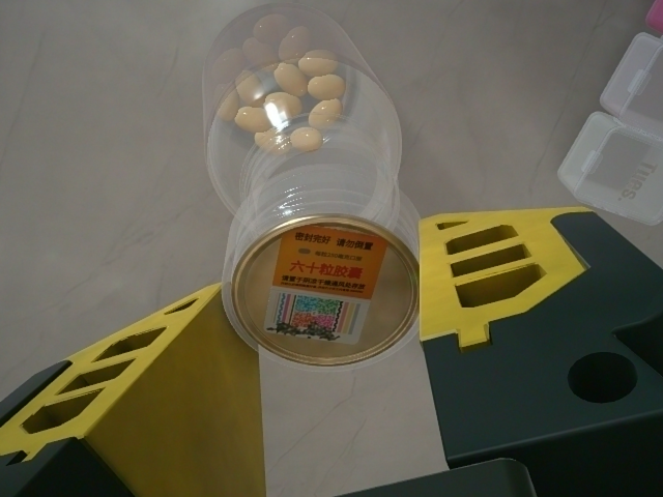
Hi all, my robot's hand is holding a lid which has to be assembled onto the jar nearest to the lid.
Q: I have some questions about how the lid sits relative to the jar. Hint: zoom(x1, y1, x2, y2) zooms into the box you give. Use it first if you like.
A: zoom(140, 60, 430, 350)
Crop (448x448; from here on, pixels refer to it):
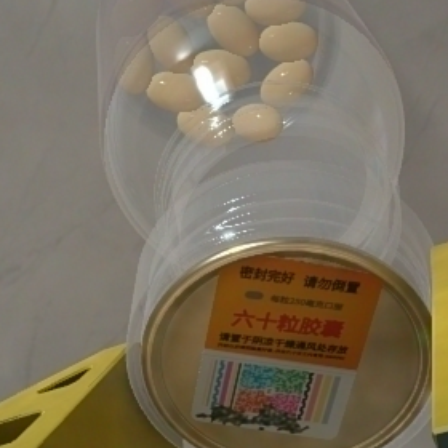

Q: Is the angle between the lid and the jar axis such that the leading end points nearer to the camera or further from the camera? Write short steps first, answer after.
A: Leading end at (289, 293)
10 mm back along its center line: (290, 340)
If it were straight, that would be at (301, 335)
The difference has a component of 2.5 px further from the camera
At about 6.89 px/mm, that's 2.5 / 6.89 = 0.4 mm
Its back end leans asin(0.4 / 10) = 2° that way, so its leading end points nearer to the camera
Answer: nearer

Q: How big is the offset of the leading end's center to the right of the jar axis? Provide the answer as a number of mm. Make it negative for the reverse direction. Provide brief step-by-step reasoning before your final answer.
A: Leading end at (289, 293), jar at (286, 235)
Gap along the axis ≈ 15.5 mm
Pushed straight on, it lands at (271, 236)
Its miss has a component of 14.3 px to the left
Scale that way ≈ 7.17 px/mm
Offset = 14.3 / 7.17 = 2.0 mm
Answer: -2.0
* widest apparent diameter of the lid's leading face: 304 px
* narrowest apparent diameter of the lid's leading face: 249 px
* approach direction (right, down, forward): [-0.16, -0.50, 0.85]
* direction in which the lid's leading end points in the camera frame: [-0.02, -0.57, 0.82]
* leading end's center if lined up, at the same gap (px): (304, 291)
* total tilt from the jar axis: 9°
